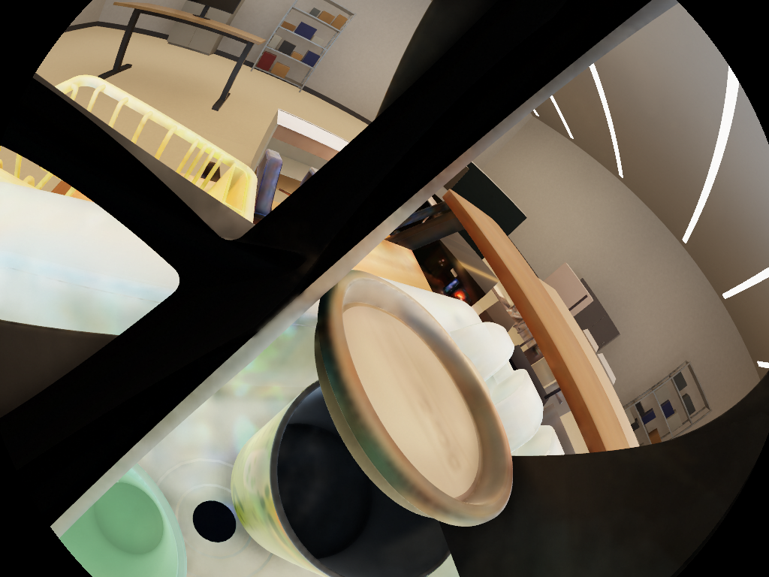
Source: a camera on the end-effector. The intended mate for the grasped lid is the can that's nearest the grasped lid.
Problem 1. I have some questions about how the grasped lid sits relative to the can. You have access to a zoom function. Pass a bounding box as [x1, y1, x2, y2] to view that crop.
[150, 137, 590, 577]
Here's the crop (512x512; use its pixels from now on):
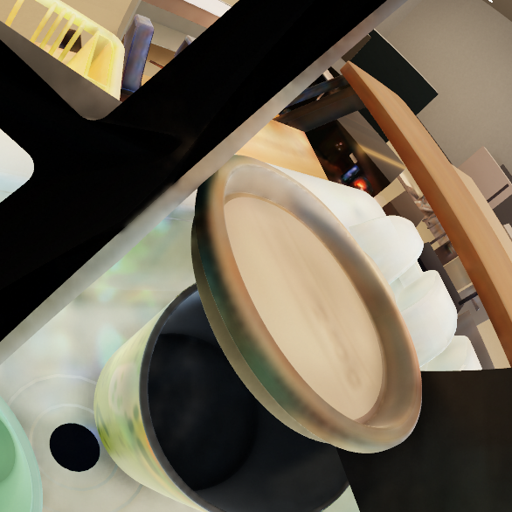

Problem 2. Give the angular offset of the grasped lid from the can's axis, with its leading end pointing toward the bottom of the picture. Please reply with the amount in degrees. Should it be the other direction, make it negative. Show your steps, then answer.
Leading end at (307, 302)
10 mm back along its center line: (346, 276)
If it were straight, that would be at (342, 281)
The difference has a component of 3.6 px toward the top of the picture
At about 5.09 px/mm, that's 3.6 / 5.09 = 0.7 mm
Its rear end leans asin(0.7 / 10) = 4° that way, so its leading end points toward the bottom of the picture
Final answer: 4

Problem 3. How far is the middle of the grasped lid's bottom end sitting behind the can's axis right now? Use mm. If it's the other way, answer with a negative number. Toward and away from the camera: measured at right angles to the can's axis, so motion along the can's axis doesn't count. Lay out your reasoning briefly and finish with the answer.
Leading end at (307, 302), can at (280, 392)
Gap along the axis ≈ 15.0 mm
Pushed straight in, it lands at (265, 325)
Its miss has a component of 12.5 px away from the viewer
Scale that way ≈ 3.39 px/mm
Offset = 12.5 / 3.39 = 3.7 mm
Final answer: 3.7

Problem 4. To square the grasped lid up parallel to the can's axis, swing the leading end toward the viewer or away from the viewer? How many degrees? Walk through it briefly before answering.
If it were straight, the grasped lid would be seen about 49° from end-on
It's seen about 64° from end-on
Its rear end leans 64 - 49 = 15° away from the viewer, so its leading end points toward the viewer
Final answer: Away, 15°
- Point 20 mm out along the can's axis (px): (348, 372)
